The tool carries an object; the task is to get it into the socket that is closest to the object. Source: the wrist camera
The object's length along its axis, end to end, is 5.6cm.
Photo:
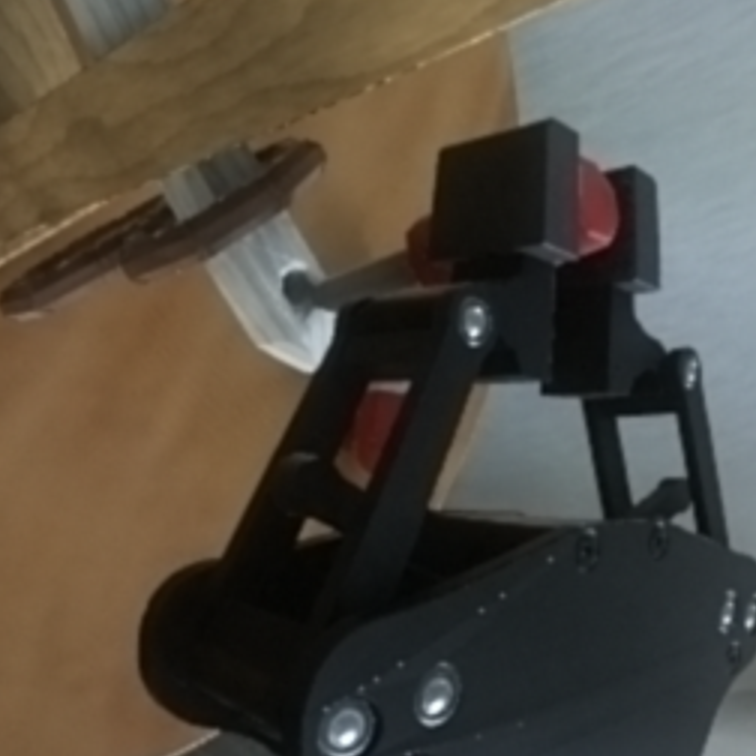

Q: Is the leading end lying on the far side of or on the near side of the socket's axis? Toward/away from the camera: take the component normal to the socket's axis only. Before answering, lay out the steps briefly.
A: Leading end at (315, 301), socket at (301, 286)
Gap along the axis ≈ 4.6 mm
Pushed straight in, it lands at (297, 305)
Its miss has a component of 8.4 px to the near side
Scale that way ≈ 4.15 px/mm
Offset = 8.4 / 4.15 = 2.0 mm
Final answer: Near side
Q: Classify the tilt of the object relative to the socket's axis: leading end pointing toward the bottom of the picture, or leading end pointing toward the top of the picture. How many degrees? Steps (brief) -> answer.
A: Leading end at (315, 301)
50 mm back along its center line: (558, 209)
If it were straight, that would be at (565, 238)
The difference has a component of 29.1 px toward the top of the picture
At about 7.17 px/mm, that's 29.1 / 7.17 = 4.1 mm
Its tail end leans asin(4.1 / 50) = 5° that way, so its leading end points toward the bottom of the picture
Final answer: 5 deg down
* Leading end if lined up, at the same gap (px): (319, 282)
